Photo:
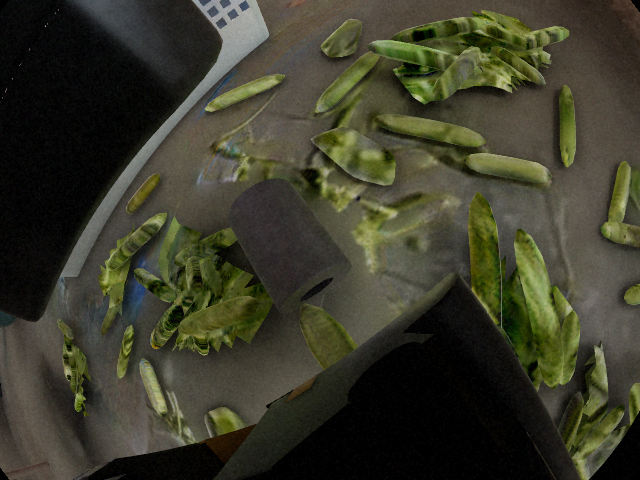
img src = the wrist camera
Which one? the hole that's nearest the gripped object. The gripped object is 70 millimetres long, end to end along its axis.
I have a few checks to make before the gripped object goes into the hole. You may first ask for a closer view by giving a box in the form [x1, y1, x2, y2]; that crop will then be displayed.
[240, 270, 360, 390]
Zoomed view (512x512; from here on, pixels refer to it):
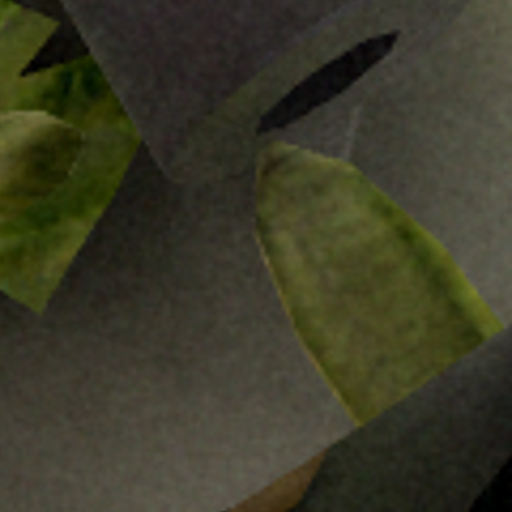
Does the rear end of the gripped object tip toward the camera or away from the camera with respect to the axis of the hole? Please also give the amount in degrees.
1 degree away
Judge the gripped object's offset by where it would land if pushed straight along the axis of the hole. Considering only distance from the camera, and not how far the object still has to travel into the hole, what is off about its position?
It is too close to the camera
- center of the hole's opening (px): (327, 83)
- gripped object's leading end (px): (266, 147)
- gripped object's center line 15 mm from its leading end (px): (376, 305)
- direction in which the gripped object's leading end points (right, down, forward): [-0.57, -0.75, 0.34]
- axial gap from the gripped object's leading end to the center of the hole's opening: 2.7 mm
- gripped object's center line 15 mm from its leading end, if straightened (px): (373, 307)
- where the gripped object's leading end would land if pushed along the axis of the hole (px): (248, 119)
